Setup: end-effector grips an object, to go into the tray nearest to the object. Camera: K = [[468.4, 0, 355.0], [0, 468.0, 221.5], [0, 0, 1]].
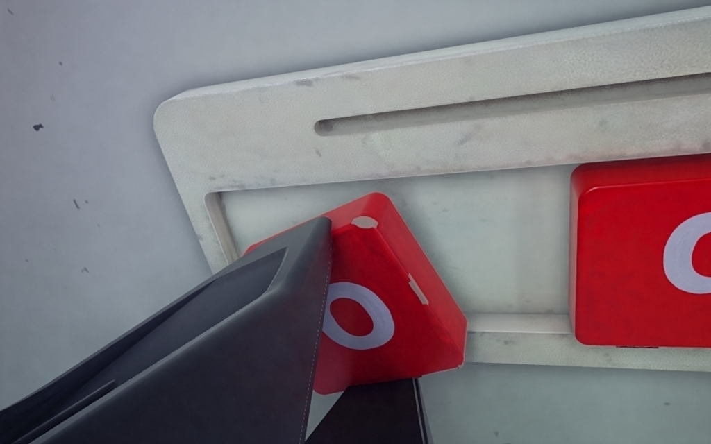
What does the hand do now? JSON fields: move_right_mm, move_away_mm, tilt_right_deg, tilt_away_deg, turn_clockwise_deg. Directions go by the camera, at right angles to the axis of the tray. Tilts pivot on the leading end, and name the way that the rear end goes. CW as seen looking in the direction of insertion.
{"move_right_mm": 4.0, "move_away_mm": -3.5, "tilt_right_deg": 1, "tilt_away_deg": -2, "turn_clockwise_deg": 21}
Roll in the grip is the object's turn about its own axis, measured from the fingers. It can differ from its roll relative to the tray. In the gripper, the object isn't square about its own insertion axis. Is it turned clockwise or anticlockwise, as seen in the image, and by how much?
anticlockwise, 6°
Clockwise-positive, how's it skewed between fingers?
-6°
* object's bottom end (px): [354, 286]
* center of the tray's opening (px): [386, 261]
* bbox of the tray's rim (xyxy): [200, 161, 590, 333]
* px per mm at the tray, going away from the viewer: 4.2
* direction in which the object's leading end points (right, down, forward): [0.26, -0.52, 0.81]
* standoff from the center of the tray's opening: 6.2 mm
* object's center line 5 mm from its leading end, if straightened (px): [347, 304]
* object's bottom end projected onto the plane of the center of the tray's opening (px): [361, 267]
